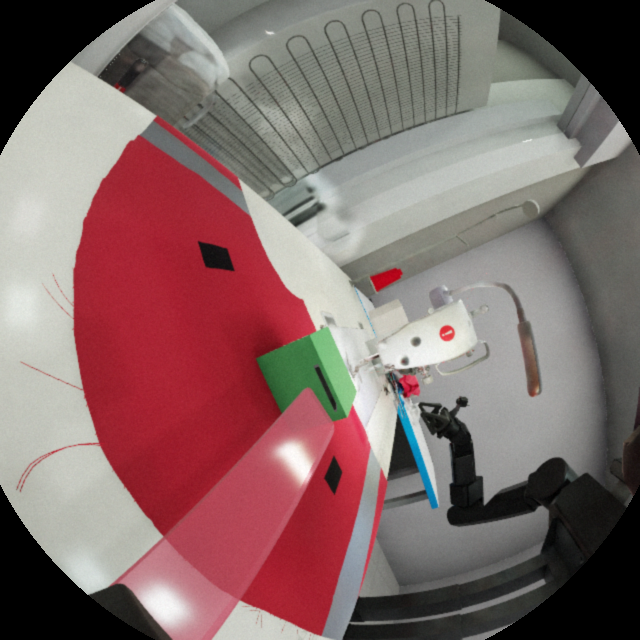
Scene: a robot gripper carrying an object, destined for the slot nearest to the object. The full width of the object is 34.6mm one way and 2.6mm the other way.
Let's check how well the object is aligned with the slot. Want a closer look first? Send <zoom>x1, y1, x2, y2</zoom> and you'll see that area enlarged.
<zoom>120, 330, 420, 630</zoom>
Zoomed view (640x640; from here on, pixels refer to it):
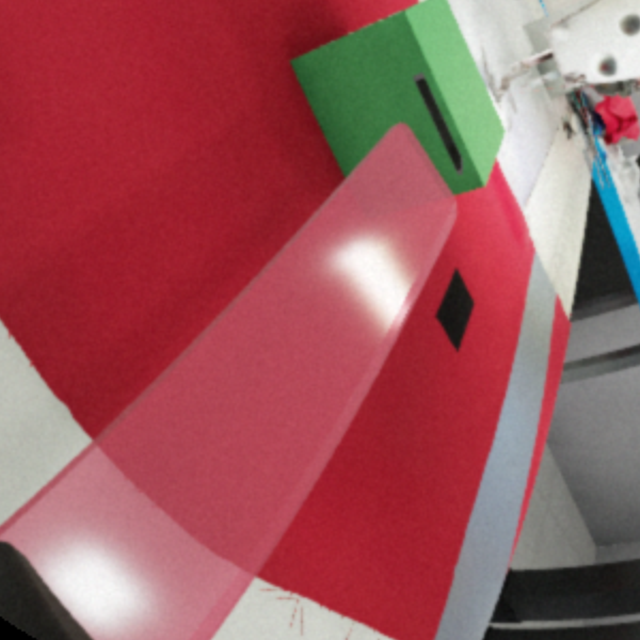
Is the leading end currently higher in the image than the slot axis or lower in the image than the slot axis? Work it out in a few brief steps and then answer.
Leading end at [430, 167], slot at [441, 125]
Gap along the axis ≈ 28.5 mm
Pushed straight in, it lands at [452, 132]
Its miss has a component of 6.2 px down in the image
Scale that way ≈ 2.66 px/mm
Offset = 6.2 / 2.66 = 2.3 mm
=> Lower
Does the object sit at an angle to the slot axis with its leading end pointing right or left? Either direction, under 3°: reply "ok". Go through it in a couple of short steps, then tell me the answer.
Leading end at [430, 167]
50 mm back along its center line: [362, 273]
If it were straight, that would be at [368, 261]
The difference has a component of 7.9 px left
At about 4.4 px/mm, that's 7.9 / 4.4 = 1.8 mm
Its rear end leans asin(1.8 / 50) = 2° that way, so its leading end points right
=> ok
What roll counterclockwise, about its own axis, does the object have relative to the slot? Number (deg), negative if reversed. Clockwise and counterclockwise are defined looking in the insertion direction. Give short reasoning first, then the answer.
Across its leading end, its midline runs from [402, 123] to [457, 208]
Matched to the slot, that would run from [407, 121] to [452, 209]
So it's rolled about 6° counterclockwise
=> 6
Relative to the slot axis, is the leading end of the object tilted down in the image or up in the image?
Up
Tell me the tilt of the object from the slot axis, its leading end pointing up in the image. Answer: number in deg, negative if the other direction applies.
5
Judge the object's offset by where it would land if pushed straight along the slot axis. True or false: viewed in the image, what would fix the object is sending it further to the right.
False
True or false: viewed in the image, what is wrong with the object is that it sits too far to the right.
True
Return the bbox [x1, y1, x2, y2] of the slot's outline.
[416, 77, 460, 168]
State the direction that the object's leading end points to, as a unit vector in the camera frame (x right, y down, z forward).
[0.30, -0.17, 0.94]
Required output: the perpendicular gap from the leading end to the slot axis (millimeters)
4.7 mm
